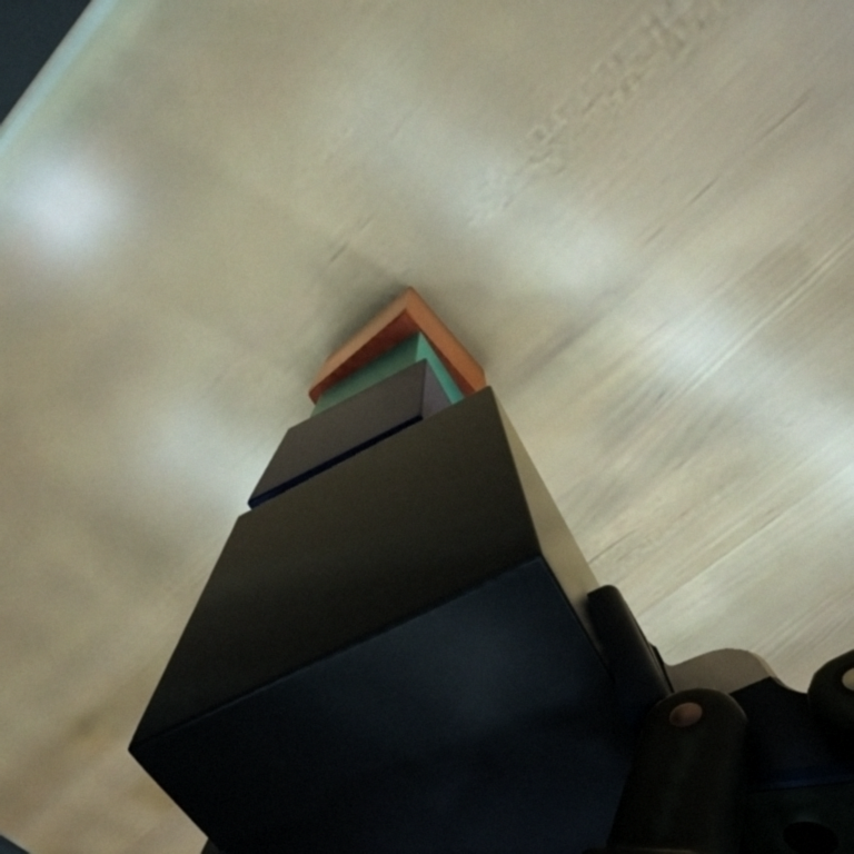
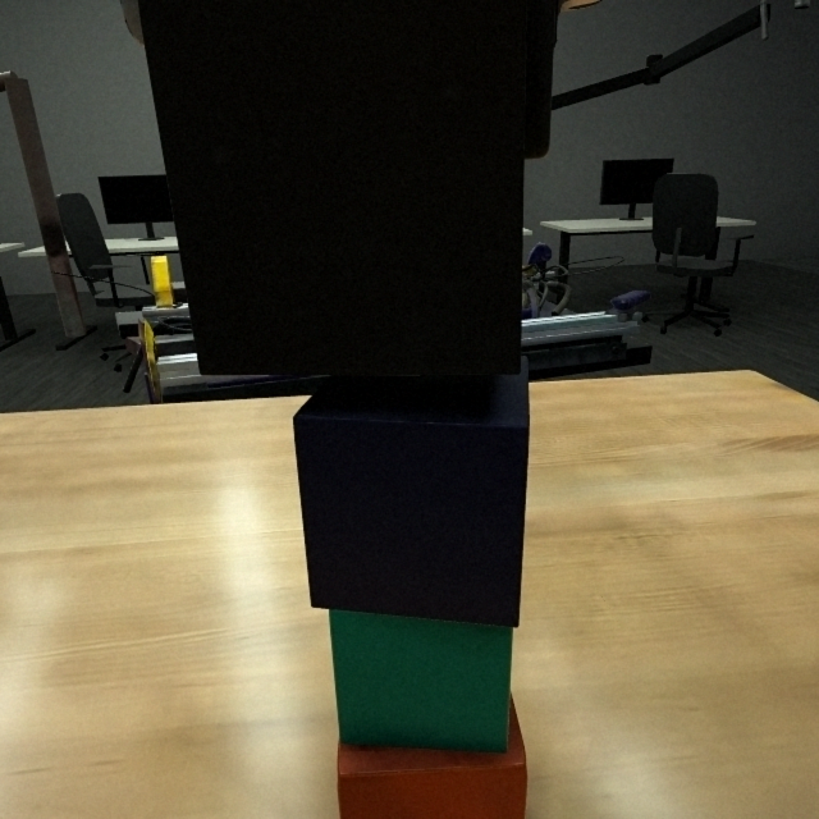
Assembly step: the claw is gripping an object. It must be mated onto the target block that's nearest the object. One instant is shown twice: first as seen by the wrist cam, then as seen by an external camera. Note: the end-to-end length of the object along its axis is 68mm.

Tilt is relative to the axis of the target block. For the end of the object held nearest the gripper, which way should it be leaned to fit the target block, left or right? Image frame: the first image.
left
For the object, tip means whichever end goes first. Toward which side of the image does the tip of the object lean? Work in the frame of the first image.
Left
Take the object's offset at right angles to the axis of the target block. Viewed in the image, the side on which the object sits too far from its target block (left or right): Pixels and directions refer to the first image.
Right
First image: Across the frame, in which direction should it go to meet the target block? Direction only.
left
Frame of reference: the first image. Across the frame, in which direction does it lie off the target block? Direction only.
right
